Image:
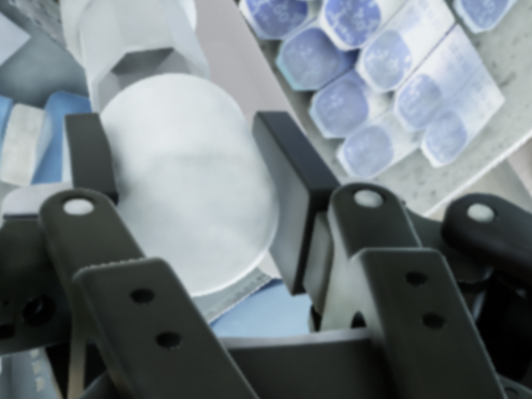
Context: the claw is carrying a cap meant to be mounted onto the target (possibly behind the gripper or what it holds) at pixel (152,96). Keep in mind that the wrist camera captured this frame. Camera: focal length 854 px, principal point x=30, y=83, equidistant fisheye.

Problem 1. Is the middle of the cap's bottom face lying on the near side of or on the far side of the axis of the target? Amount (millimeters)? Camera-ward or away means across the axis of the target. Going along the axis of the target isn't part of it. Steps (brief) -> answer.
Leading end at x=168, y=144, target at x=152, y=96
Gap along the axis ≈ 12.2 mm
Pushed straight on, it lands at x=159, y=114
Its miss has a component of 18.7 px to the far side
Scale that way ≈ 3.7 px/mm
Offset = 18.7 / 3.7 = 5.1 mm
=> 5.1 mm to the far side
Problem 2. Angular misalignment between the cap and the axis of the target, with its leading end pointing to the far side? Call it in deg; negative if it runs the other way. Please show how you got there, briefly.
Leading end at x=168, y=144
30 mm back along its center line: x=191, y=215
If it were straight, that would be at x=194, y=233
The difference has a component of 16.8 px to the near side
At about 4.0 px/mm, that's 16.8 / 4.0 = 4.2 mm
Its tail end leans asin(4.2 / 30) = 8° that way, so its leading end points to the far side
=> 8
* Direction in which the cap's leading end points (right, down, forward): [0.00, -0.38, 0.93]
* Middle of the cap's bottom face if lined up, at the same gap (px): x=161, y=126
